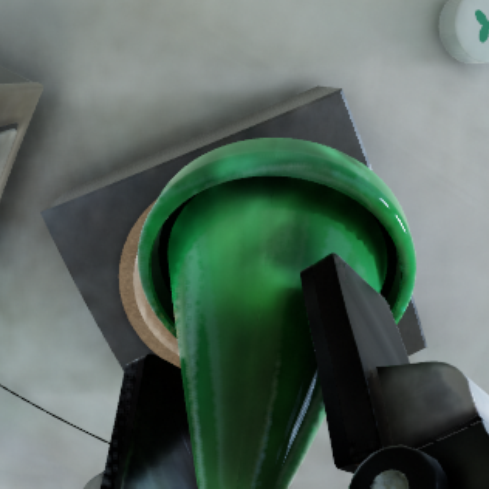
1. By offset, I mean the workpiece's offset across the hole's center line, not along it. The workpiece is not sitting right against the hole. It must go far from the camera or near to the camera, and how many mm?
Far from the camera, by 21.0 mm.

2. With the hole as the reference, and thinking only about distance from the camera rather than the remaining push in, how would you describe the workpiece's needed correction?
Further from the camera

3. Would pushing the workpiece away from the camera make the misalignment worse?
No

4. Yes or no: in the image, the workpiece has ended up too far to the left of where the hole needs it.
No

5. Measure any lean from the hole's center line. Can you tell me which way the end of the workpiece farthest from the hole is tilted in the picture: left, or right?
Left

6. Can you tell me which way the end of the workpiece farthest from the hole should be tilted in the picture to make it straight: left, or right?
Right

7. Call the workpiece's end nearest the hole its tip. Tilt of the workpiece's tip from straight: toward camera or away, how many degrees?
Toward, 13°

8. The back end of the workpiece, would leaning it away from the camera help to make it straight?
No

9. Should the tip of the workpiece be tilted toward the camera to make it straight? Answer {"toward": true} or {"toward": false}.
{"toward": false}
